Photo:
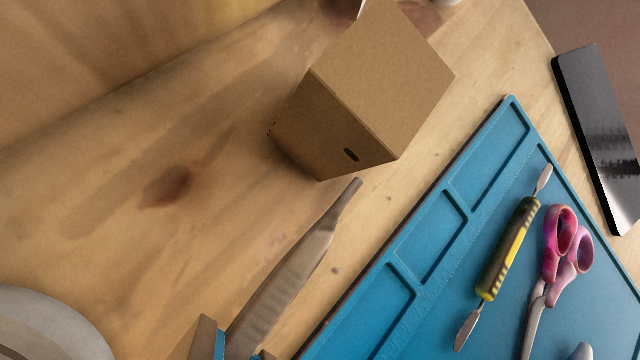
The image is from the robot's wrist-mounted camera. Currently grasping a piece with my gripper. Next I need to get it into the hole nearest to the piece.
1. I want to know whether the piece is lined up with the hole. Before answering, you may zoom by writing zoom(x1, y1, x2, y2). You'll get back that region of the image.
zoom(300, 140, 410, 250)
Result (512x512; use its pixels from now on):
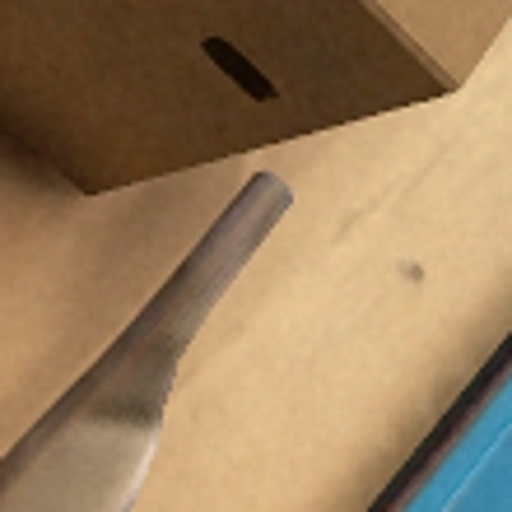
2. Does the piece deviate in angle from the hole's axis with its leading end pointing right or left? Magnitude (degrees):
0 degrees
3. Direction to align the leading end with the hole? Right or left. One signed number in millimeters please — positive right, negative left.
-7.1
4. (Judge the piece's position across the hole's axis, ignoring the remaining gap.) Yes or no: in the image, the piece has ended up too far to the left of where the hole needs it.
No
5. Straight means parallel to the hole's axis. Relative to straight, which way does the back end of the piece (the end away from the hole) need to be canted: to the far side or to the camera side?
Camera side
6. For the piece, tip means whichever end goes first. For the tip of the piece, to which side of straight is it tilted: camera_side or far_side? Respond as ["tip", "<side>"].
["tip", "camera_side"]
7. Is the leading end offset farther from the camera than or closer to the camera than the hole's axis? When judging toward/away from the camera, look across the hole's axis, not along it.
farther
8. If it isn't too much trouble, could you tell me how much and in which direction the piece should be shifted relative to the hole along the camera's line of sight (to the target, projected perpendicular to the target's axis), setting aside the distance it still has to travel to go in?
3.0 mm toward the camera
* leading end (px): (279,178)
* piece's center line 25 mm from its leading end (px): (71,457)
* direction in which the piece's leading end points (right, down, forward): [0.60, -0.77, 0.19]
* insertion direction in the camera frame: [0.59, -0.74, 0.32]
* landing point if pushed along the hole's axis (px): (306,141)
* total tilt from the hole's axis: 7 degrees
